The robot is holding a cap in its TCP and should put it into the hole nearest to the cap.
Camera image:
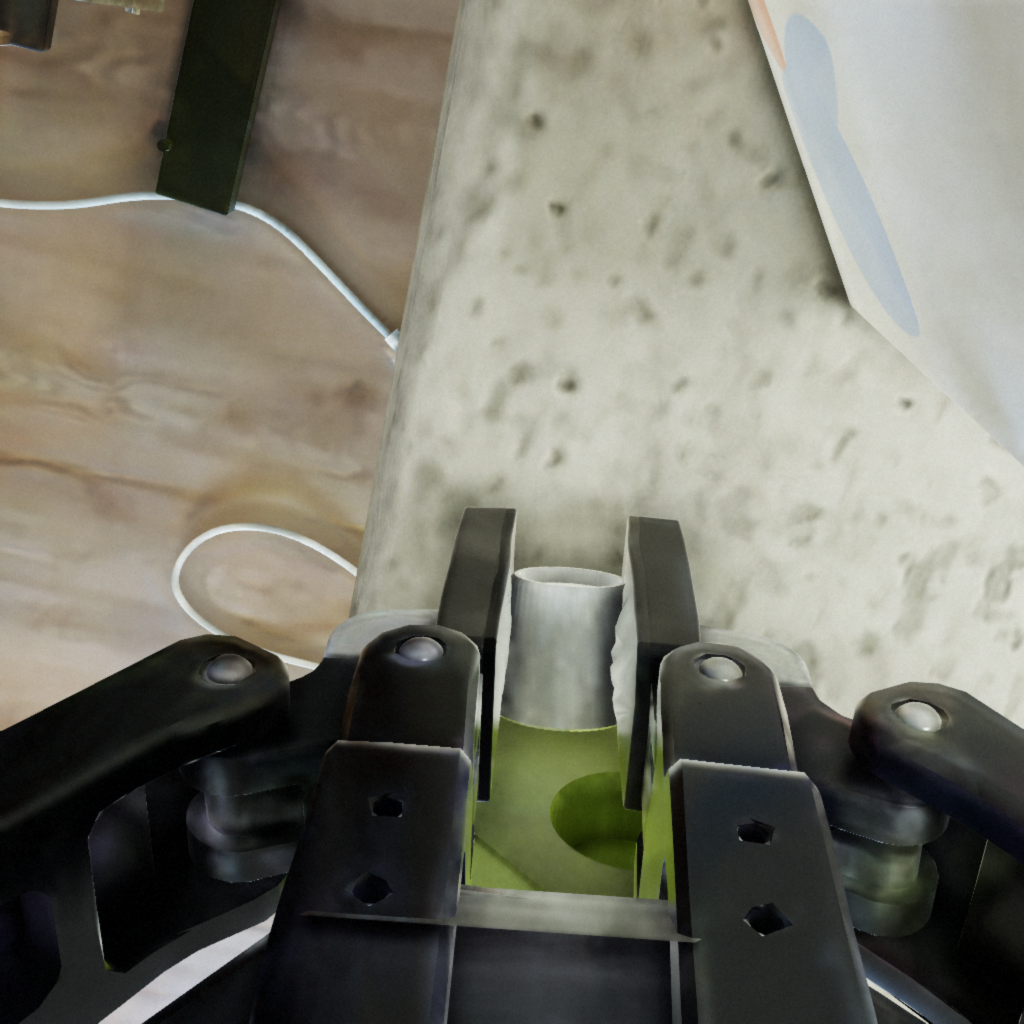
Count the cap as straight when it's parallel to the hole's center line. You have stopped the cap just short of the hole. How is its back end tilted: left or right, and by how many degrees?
Left, 3°
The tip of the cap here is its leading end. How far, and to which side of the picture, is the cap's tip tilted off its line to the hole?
3° to the right
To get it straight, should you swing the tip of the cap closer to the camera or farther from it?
farther
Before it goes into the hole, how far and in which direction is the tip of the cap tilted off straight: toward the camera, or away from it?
15° toward the camera
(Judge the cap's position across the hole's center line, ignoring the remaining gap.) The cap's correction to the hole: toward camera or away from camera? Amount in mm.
Toward camera, 9.7 mm.
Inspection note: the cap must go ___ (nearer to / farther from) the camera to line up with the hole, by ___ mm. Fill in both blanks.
Nearer to, 9.7 mm
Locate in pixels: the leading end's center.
[559, 712]
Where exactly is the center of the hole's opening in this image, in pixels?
[631, 818]
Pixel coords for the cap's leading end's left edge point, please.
[490, 706]
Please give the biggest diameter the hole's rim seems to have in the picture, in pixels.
165
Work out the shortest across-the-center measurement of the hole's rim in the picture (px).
96
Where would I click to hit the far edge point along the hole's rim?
[633, 772]
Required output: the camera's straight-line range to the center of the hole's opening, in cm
15.0 cm
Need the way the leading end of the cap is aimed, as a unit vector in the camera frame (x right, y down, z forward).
[-0.06, 0.99, 0.12]
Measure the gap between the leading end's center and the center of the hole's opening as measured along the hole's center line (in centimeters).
0.79
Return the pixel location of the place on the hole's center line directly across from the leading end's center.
[638, 765]
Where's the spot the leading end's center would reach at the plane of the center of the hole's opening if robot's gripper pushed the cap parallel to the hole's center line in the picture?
[554, 763]
